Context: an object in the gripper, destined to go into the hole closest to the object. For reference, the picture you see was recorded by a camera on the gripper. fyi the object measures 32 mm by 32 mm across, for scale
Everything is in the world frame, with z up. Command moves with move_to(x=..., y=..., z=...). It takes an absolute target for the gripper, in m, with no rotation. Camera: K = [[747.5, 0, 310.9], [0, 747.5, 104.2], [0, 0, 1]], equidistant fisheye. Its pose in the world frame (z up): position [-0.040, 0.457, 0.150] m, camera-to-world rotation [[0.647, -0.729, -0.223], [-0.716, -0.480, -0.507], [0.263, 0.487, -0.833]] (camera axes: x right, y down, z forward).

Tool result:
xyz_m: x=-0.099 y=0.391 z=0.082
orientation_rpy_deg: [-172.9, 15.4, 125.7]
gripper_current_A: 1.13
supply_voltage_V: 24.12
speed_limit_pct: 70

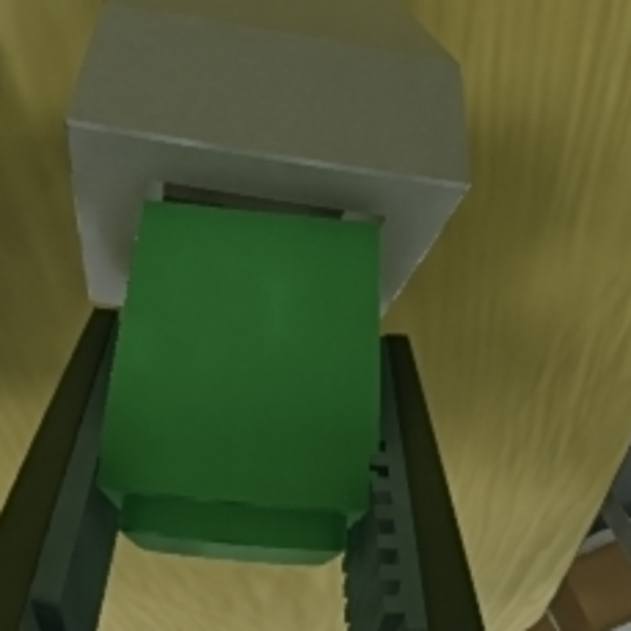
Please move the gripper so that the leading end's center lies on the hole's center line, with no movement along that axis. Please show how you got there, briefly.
Now at x=-0.099 y=0.391 z=0.082
Move by x=-0.003 y=-0.001 z=-0.001
x: -0.099 - 0.003 = -0.102
y: 0.391 - 0.001 = 0.390
z: 0.082 - 0.001 = 0.081
Final answer: move_to(x=-0.102, y=0.390, z=0.081)
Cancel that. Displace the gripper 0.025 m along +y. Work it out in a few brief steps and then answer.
Now at x=-0.099 y=0.391 z=0.082
Move by x=0.000 y=0.025 z=0.000
x: -0.099 + 0.000 = -0.099
y: 0.391 + 0.025 = 0.416
z: 0.082 + 0.000 = 0.082
Final answer: move_to(x=-0.099, y=0.416, z=0.082)
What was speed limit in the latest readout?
70%
